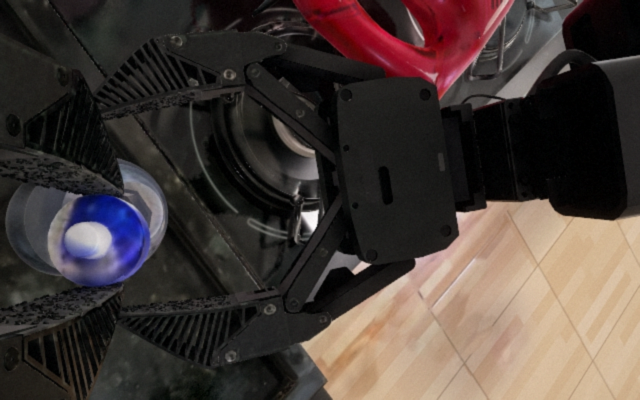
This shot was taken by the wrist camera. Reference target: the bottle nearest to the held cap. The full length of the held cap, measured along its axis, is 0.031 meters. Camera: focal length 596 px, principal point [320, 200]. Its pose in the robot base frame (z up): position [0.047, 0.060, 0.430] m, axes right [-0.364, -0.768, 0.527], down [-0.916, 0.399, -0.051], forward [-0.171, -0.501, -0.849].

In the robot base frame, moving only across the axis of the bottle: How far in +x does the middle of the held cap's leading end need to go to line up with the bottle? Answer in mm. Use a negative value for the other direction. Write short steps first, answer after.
Move right ≈ 5.9 mm, along [-0.43, -0.90, 0.00]
Move down in the image ≈ -7.4 mm, along [-0.90, 0.43, 0.00]
x: 5.9 × -0.43 + -7.4 × -0.9 = 4.1 mm
Final answer: 4.1
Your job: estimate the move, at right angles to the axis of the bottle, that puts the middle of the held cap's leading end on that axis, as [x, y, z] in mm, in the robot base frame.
[4.1, -8.5, 0.0]
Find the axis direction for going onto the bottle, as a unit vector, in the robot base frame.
[0.00, 0.00, -1.00]
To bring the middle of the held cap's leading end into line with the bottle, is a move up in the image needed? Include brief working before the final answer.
Leading end at [106, 240], bottle at [118, 219]
Gap along the axis ≈ 7.9 mm
Pushed straight on, it lands at [101, 240]
Its miss has a component of 20.6 px down in the image
Scale that way ≈ 2.8 px/mm
Offset = 20.6 / 2.8 = 7.4 mm
Final answer: yes
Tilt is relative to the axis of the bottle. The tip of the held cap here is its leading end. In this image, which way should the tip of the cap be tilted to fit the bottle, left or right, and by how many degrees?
Left, 25 degrees
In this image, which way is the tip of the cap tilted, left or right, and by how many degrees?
Right, 25 degrees
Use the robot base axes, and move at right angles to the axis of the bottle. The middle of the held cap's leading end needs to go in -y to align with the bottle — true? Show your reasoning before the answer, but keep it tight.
Move right ≈ 5.9 mm, along [-0.43, -0.90, 0.00]
Move down in the image ≈ -7.4 mm, along [-0.90, 0.43, 0.00]
y: 5.9 × -0.9 + -7.4 × 0.43 = -8.5 mm
Final answer: yes
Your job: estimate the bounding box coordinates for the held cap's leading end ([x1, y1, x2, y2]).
[60, 197, 150, 284]
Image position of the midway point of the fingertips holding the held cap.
[106, 240]
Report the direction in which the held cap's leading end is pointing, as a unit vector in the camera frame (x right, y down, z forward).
[-0.12, 0.07, 0.99]
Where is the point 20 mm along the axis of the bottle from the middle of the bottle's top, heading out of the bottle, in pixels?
[133, 218]
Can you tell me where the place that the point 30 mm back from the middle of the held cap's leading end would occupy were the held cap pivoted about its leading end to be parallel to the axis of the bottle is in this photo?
[128, 241]
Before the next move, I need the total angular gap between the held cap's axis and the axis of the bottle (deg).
25°
